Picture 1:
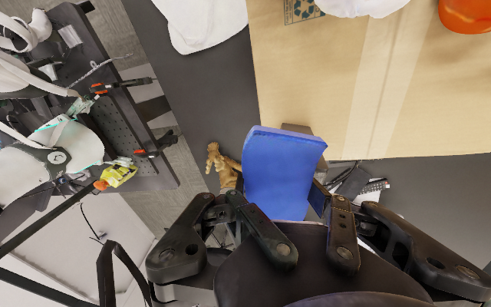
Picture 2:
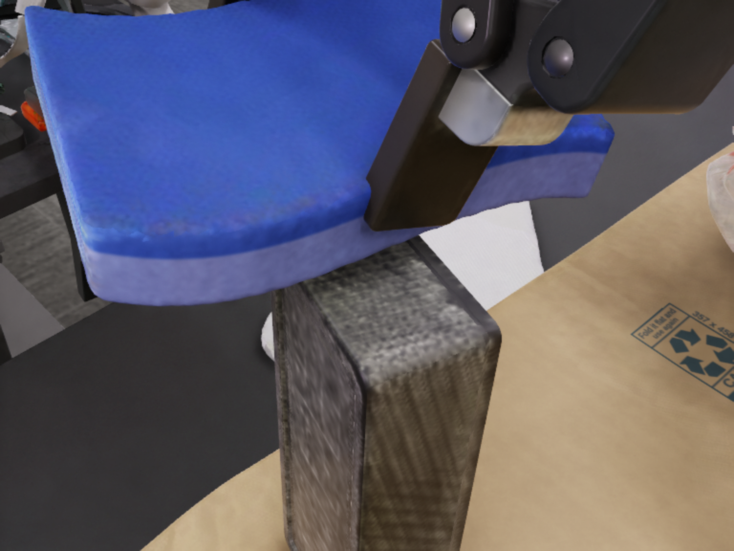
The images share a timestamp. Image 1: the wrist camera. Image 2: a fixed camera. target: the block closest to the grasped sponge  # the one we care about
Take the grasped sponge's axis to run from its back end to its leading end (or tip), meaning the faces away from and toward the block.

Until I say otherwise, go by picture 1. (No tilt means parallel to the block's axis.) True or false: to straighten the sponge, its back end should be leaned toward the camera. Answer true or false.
false
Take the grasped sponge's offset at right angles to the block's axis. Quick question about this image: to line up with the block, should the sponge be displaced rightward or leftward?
It should be displaced rightward.
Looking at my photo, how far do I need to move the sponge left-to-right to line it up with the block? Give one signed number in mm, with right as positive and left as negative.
+29.7 mm
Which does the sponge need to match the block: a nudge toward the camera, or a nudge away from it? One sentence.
It needs a nudge away from the camera.
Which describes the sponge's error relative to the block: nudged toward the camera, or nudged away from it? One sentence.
It's nudged toward the camera.
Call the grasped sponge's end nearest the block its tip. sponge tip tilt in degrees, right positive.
-9
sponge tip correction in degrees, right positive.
9
